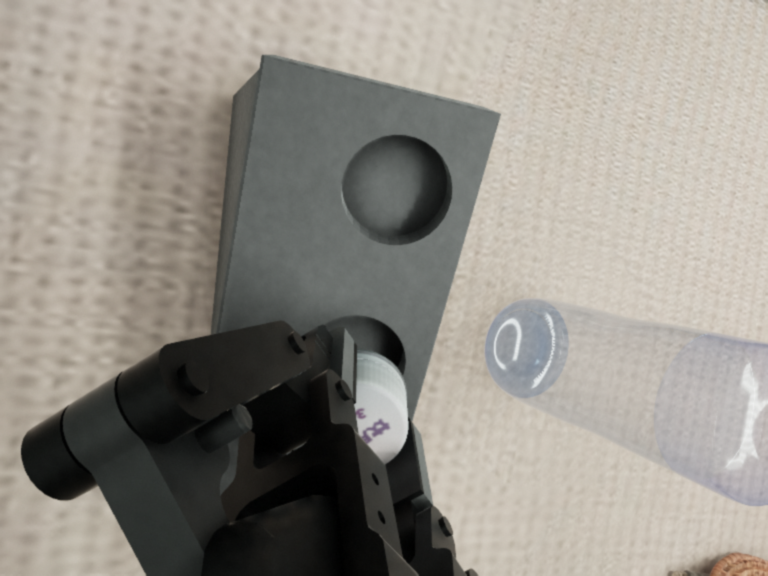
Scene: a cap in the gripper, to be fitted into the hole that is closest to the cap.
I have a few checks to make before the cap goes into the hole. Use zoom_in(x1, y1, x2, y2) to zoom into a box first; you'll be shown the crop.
zoom_in(240, 260, 470, 490)
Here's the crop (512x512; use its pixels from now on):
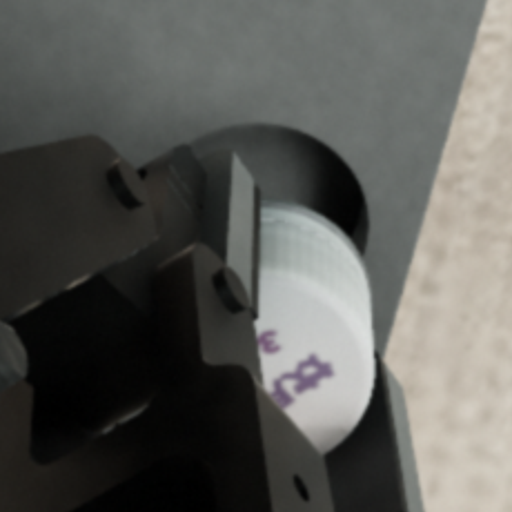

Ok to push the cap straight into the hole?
Yes. It's lined up and straight, so push it straight in.
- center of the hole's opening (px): [255, 228]
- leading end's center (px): [257, 299]
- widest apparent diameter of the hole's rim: 227 px
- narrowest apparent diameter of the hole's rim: 203 px
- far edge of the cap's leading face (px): [259, 396]
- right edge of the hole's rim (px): [369, 225]
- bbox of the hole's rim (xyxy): [142, 123, 368, 327]
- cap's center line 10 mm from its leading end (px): [257, 338]
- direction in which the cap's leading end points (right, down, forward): [-0.04, -0.35, 0.94]
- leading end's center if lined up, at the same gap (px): [257, 298]
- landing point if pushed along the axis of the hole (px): [256, 229]
